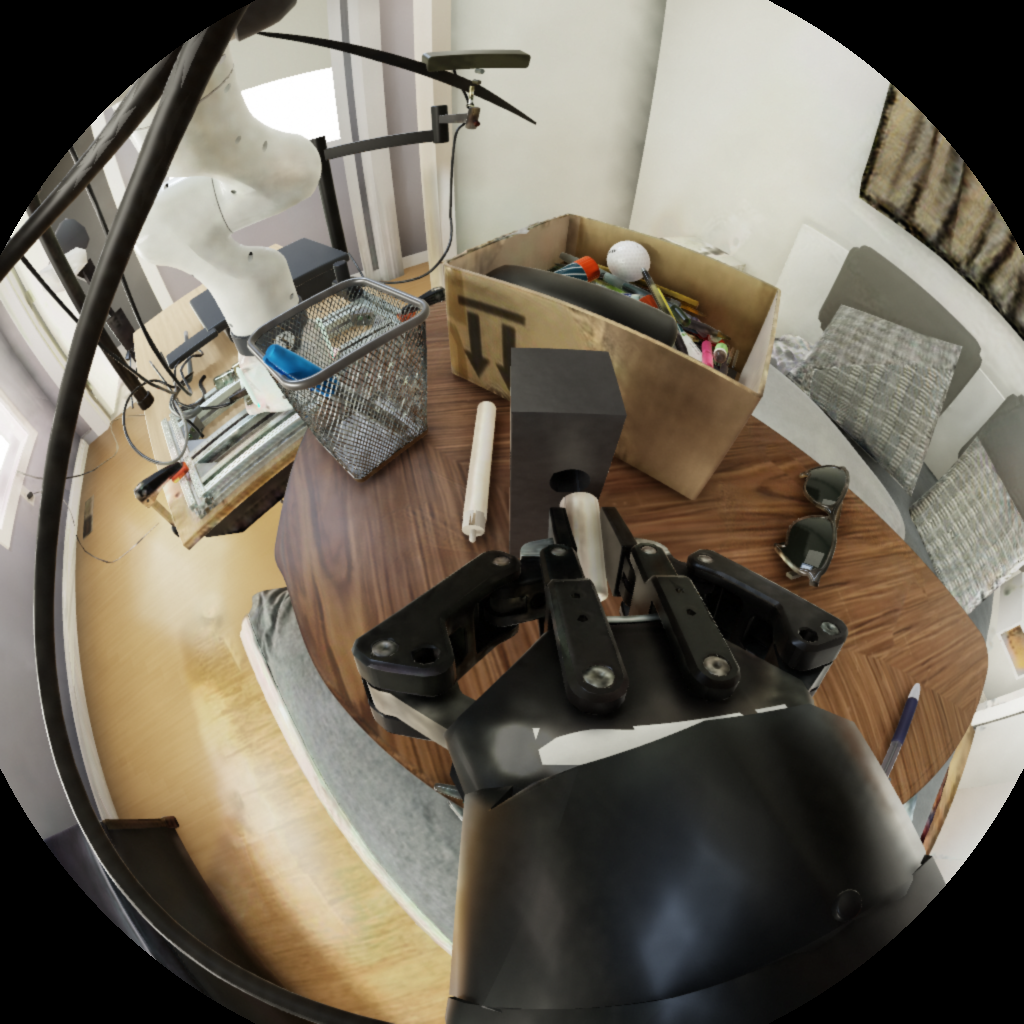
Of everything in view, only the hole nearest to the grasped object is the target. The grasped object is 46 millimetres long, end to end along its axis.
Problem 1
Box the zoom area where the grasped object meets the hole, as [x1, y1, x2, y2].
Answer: [510, 430, 660, 580]
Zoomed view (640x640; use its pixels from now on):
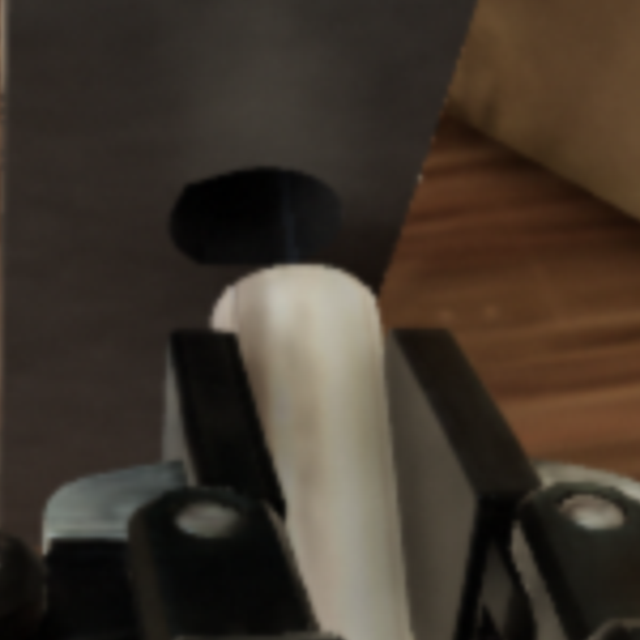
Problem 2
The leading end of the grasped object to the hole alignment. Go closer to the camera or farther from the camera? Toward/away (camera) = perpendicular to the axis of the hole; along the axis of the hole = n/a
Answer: Closer
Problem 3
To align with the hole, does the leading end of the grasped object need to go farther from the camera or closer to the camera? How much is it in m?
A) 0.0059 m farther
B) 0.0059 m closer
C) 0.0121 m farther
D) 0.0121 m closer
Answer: B
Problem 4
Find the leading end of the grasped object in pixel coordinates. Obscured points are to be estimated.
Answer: (290, 303)
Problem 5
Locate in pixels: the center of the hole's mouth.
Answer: (253, 220)
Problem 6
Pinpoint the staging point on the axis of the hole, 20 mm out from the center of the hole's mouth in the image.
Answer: (269, 384)
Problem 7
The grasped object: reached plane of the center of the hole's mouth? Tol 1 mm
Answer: No
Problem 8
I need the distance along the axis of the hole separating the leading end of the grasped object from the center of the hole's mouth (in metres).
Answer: 0.0071 m
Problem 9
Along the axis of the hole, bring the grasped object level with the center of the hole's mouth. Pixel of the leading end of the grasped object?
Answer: (284, 248)
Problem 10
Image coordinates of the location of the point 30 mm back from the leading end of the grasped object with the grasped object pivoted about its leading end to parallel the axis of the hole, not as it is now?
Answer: (316, 564)
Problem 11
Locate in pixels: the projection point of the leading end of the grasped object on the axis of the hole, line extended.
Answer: (259, 276)
